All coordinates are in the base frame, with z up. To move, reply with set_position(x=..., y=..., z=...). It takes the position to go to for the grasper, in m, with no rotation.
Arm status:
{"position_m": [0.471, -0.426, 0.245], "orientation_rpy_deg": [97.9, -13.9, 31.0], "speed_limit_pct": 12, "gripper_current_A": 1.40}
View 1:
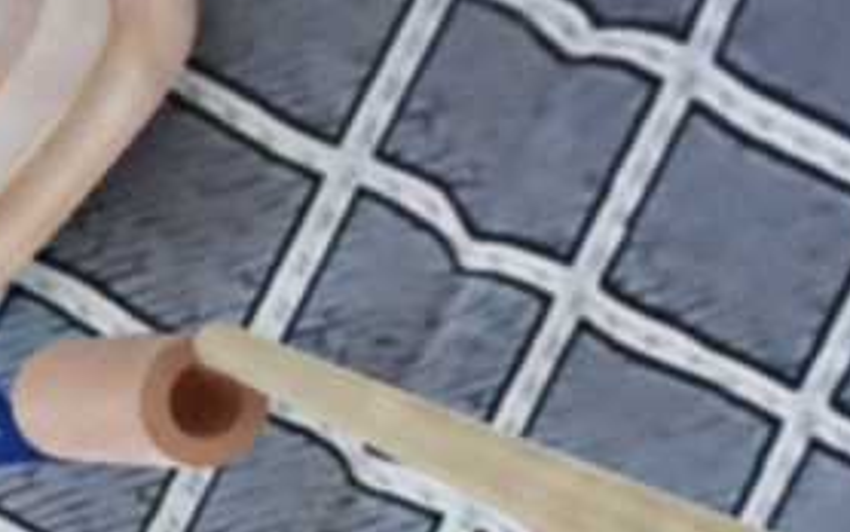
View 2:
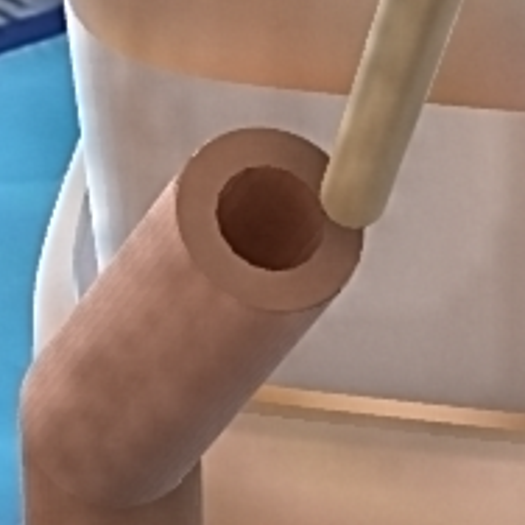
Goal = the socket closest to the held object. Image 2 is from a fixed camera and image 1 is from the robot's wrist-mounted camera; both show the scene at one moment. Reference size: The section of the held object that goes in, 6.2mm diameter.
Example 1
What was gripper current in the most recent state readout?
1.40 A
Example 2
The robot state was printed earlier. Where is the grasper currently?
[0.471, -0.426, 0.245]
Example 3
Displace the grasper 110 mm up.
set_position(x=0.471, y=-0.426, z=0.355)
